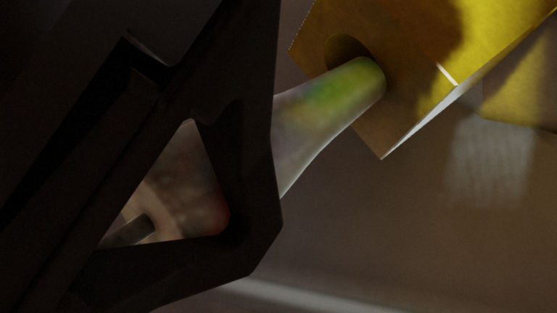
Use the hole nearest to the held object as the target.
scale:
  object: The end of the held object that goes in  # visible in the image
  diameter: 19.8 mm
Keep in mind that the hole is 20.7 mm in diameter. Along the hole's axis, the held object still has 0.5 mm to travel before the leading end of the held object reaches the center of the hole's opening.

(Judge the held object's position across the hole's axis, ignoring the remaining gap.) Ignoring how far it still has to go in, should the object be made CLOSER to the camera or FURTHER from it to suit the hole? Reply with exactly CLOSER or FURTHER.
FURTHER
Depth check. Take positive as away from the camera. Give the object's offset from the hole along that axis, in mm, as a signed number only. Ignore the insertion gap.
-4.7
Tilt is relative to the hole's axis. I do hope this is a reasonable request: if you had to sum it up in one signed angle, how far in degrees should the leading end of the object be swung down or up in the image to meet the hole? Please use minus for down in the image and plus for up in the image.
+2°
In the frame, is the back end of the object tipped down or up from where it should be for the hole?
up
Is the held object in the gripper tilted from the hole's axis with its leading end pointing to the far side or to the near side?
Far side
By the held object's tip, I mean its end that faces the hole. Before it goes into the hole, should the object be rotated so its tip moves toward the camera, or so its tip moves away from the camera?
It should be rotated so its tip moves toward the camera.
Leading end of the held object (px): (369, 77)
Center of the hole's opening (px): (352, 68)
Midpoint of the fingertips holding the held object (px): (216, 213)
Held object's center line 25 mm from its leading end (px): (299, 122)
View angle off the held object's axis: 52 degrees
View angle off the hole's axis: 55 degrees
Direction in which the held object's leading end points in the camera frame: [0.73, -0.49, 0.48]
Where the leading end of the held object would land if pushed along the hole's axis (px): (370, 76)
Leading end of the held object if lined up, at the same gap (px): (351, 69)
